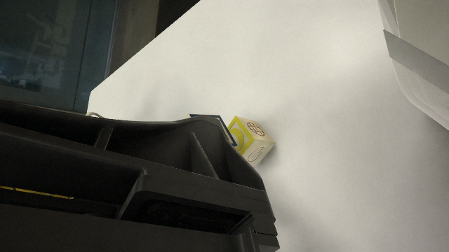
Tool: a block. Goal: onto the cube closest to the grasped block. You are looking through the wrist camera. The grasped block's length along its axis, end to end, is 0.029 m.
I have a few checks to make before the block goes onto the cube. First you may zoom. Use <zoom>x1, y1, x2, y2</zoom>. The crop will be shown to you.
<zoom>170, 80, 290, 200</zoom>
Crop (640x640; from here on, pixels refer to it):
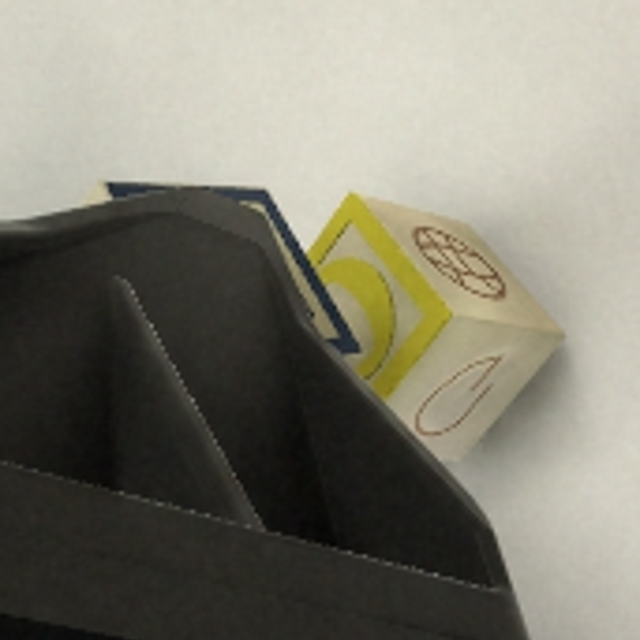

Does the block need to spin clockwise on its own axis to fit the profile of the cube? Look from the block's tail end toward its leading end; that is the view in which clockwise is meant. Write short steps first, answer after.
Across its leading end, its midline runs from (211, 248) to (304, 416)
Matched to the cube, that would run from (202, 262) to (316, 403)
So it's rolled about 12° clockwise
Answer: No

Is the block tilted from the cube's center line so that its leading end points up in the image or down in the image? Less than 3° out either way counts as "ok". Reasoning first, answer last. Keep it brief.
Leading end at (256, 329)
10 mm back along its center line: (204, 334)
If it were straight, that would be at (200, 321)
The difference has a component of 12.0 px down in the image
At about 7.46 px/mm, that's 12.0 / 7.46 = 1.6 mm
Its tail end leans asin(1.6 / 10) = 9° that way, so its leading end points up in the image
Answer: Up

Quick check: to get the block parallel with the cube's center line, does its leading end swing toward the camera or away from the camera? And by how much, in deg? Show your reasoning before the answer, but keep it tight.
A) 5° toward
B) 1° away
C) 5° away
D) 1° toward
Leading end at (256, 329)
10 mm back along its center line: (204, 334)
If it were straight, that would be at (200, 321)
The difference has a component of 4.2 px toward the camera
At about 4.63 px/mm, that's 4.2 / 4.63 = 0.9 mm
Its tail end leans asin(0.9 / 10) = 5° that way, so its leading end points away from the camera
Answer: A

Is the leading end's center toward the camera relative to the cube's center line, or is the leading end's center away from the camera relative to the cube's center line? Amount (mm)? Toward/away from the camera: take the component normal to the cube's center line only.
Toward, 2.0 mm

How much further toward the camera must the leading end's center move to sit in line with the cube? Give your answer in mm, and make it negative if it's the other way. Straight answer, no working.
-2.0

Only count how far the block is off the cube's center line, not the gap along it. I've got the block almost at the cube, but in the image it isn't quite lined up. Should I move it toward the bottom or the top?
top

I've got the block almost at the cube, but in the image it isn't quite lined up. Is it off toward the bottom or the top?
bottom

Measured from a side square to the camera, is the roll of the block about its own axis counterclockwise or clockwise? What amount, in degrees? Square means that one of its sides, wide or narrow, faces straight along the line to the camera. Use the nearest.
Counterclockwise, 32°

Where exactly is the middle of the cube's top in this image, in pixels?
(344, 320)

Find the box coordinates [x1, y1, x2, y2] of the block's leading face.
[161, 184, 370, 471]

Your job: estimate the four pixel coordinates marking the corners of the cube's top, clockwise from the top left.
(350, 188), (451, 313), (338, 457), (254, 326)

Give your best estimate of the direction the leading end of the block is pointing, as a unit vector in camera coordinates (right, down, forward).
[0.68, -0.01, 0.73]

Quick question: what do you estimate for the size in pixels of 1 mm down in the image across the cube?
6.5

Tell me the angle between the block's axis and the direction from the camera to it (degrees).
45°

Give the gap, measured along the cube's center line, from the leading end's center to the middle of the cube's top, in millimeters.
18.9 mm

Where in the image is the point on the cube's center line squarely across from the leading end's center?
(251, 305)

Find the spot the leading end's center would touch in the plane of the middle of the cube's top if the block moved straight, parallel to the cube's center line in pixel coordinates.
(350, 342)
